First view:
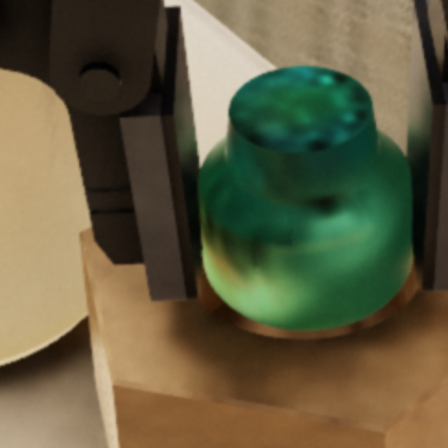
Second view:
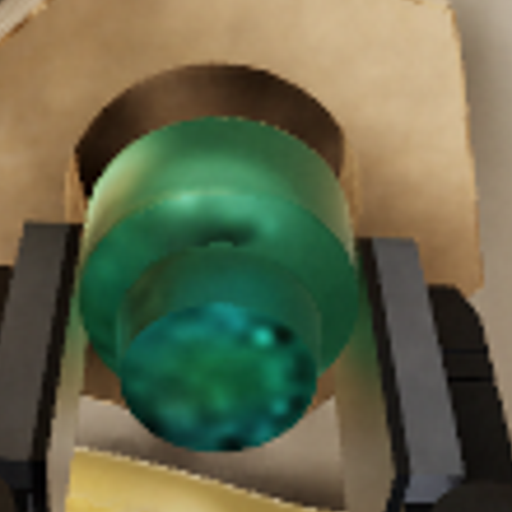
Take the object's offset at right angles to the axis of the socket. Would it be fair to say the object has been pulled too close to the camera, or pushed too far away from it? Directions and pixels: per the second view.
pushed

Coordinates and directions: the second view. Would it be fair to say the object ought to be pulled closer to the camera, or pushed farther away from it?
pulled

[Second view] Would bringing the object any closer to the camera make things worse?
No

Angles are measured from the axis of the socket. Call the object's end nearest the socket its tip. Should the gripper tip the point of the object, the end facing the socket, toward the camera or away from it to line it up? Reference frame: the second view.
Away from it

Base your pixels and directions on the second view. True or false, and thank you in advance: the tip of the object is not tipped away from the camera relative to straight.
True

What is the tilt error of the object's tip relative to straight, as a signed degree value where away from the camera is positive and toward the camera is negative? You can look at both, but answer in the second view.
-7.8°

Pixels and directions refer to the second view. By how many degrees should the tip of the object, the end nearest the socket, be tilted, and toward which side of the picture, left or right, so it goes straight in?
2.7° to the left

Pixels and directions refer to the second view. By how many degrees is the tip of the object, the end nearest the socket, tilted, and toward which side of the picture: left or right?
2.7° to the right

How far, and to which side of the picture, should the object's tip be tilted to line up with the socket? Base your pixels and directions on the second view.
2.7° to the left
